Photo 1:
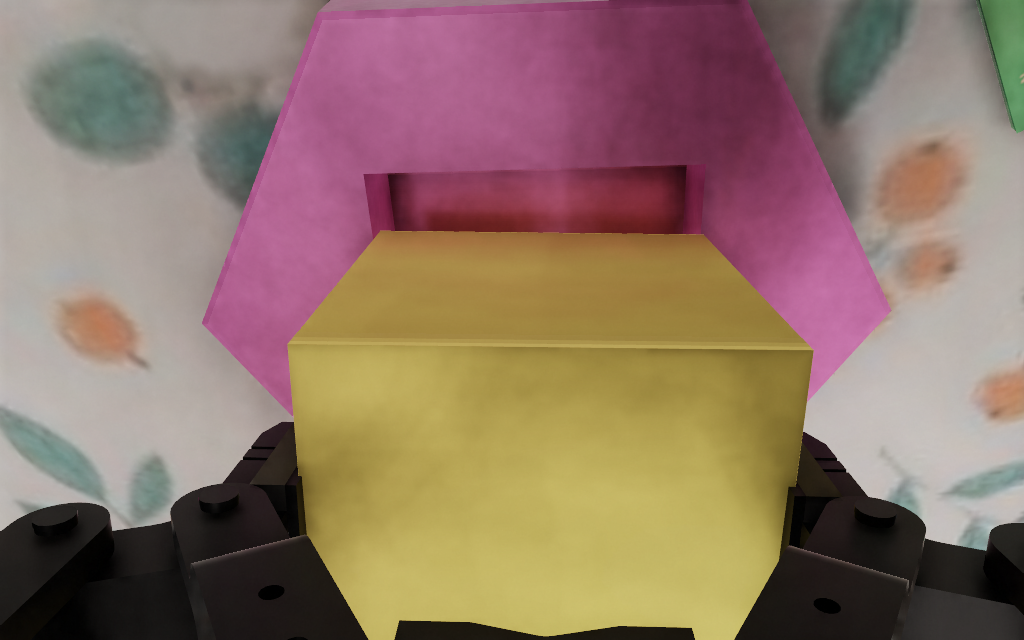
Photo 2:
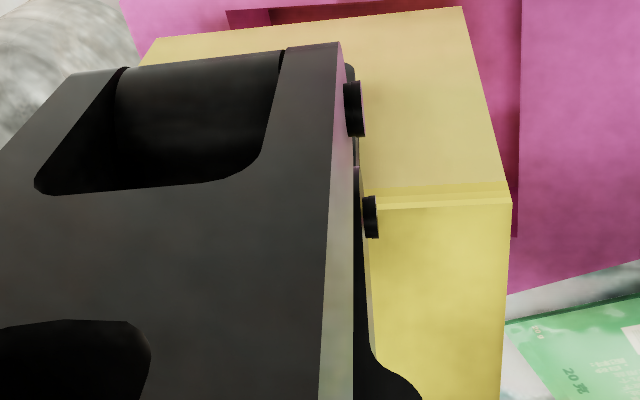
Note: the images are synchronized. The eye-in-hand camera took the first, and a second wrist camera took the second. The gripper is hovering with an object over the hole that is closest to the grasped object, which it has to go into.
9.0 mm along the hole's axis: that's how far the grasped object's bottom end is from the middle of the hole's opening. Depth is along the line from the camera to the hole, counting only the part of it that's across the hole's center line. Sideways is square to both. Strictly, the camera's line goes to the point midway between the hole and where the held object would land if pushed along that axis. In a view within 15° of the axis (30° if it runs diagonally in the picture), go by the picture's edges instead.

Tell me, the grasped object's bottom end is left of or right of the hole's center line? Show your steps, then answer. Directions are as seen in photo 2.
Leading end at [324, 148], hole at [378, 130]
Gap along the axis ≈ 9.0 mm
Pushed straight in, it lands at [334, 130]
Its miss has a component of 39.8 px left
Scale that way ≈ 3.67 px/mm
Offset = 39.8 / 3.67 = 10.8 mm
Answer: Left

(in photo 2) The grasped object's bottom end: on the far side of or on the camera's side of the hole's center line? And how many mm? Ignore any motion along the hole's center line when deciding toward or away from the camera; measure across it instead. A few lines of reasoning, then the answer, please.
Photo 2: leading end at [324, 148], hole at [378, 130]
Photo 1: leading end at [540, 387], hole at [538, 318]
Let g be the gap along the axis, d the offset away from photo 2's camera, and s the offset to the right in photo 2
s ≈ -10.8 mm
In photo 2 it looks 10.1 mm out along the axis: 0.58 g + 0.81 d + 0.05 s = 10.1
In photo 1 it looks 0.6 mm across the axis (right is positive): 0.88 d + 0.48 s = 0.6
Solving: g = 9.2 mm, d = 6.6 mm
Answer: Far side, 6.6 mm

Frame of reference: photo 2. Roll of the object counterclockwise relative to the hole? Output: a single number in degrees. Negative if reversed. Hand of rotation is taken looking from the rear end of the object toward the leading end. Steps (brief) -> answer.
Across its leading end, its midline runs from [195, 157] to [461, 138]
Matched to the hole, that would run from [197, 162] to [461, 133]
So it's rolled about 2° clockwise
Answer: -2

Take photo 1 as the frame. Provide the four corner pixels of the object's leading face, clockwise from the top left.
[379, 230], [707, 234], [683, 527], [393, 520]

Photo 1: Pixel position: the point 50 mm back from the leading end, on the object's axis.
[540, 505]

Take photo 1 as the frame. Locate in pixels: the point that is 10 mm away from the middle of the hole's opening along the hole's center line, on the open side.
[538, 343]

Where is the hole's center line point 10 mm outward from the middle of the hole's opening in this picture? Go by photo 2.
[369, 151]

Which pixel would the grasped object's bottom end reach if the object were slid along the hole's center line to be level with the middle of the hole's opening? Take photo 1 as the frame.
[540, 363]
